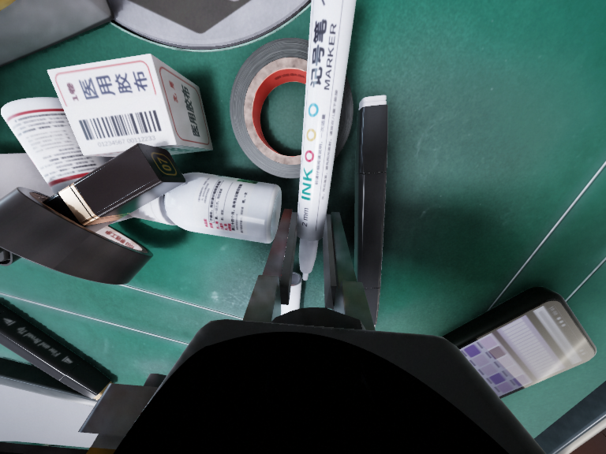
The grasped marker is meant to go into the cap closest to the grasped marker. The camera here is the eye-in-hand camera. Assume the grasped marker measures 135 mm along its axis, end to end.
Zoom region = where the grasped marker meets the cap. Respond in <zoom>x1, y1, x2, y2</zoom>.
<zoom>260, 230, 360, 330</zoom>
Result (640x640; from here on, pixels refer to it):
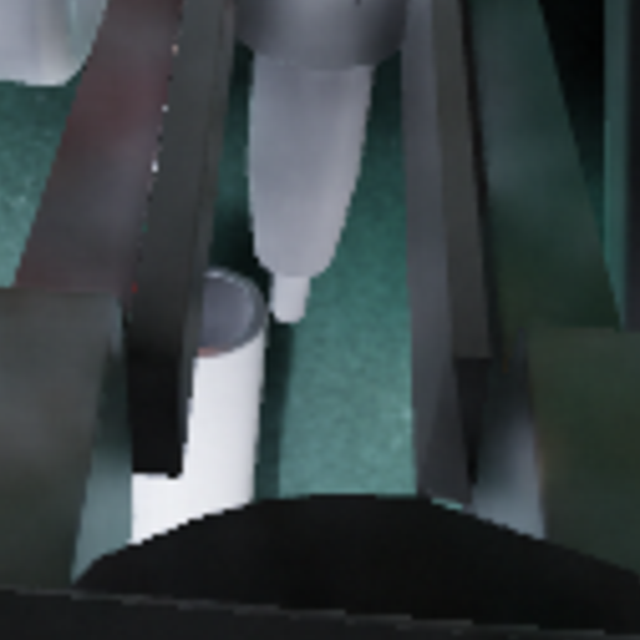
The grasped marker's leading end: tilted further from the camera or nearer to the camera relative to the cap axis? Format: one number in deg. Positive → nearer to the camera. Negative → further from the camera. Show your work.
If it were straight, the grasped marker would be seen about 47° from end-on
It's seen about 48° from end-on
Its tail end leans 48 - 47 = 1° further from the camera, so its leading end points nearer to the camera
=> +1
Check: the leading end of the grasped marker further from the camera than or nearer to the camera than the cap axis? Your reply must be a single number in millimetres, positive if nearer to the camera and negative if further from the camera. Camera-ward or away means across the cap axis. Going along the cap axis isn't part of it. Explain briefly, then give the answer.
Leading end at (287, 318), cap at (198, 308)
Gap along the axis ≈ 8.4 mm
Pushed straight in, it lands at (281, 382)
Its miss has a component of 69.8 px nearer to the camera
Scale that way ≈ 6.98 px/mm
Offset = 69.8 / 6.98 = 10.0 mm
=> +10.0
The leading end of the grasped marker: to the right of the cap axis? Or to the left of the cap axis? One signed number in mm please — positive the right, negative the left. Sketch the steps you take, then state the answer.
Leading end at (287, 318), cap at (198, 308)
Gap along the axis ≈ 8.4 mm
Pushed straight in, it lands at (281, 382)
Its miss has a component of 87.4 px to the right
Scale that way ≈ 9.72 px/mm
Offset = 87.4 / 9.72 = 9.0 mm
=> +9.0
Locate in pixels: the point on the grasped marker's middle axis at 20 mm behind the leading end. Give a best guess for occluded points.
(304, 147)
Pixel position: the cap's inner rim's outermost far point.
(202, 273)
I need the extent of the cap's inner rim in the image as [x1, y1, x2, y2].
[145, 273, 250, 346]
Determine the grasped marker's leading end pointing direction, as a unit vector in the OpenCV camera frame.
[-0.07, 0.89, 0.45]
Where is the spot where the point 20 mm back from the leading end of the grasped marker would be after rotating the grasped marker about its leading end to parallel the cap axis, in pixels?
(300, 148)
